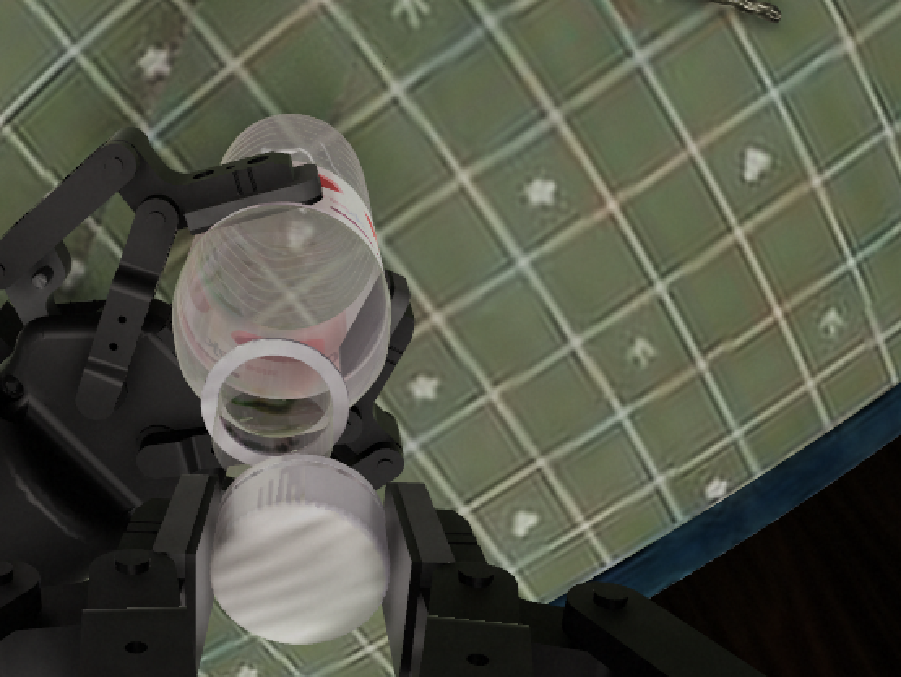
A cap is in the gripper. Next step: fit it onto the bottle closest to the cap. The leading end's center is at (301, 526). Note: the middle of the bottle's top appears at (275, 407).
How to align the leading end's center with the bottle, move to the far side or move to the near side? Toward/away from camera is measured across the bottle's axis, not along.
near side
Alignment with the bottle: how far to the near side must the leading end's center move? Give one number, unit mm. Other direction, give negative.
1.5
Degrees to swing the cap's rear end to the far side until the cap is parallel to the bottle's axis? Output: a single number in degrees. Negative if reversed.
1
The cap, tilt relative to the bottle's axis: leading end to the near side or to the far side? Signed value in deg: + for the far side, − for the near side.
1
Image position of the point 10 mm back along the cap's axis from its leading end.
(300, 559)
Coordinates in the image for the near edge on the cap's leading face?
(305, 453)
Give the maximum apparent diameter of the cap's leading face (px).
169 px
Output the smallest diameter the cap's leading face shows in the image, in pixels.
138 px
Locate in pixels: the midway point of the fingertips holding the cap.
(300, 541)
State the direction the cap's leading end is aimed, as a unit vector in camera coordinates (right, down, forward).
[0.07, -0.49, 0.87]
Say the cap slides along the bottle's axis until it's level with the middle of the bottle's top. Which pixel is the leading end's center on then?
(302, 414)
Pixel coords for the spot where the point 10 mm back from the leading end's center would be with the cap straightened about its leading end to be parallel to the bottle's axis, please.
(300, 559)
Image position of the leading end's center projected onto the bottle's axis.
(267, 518)
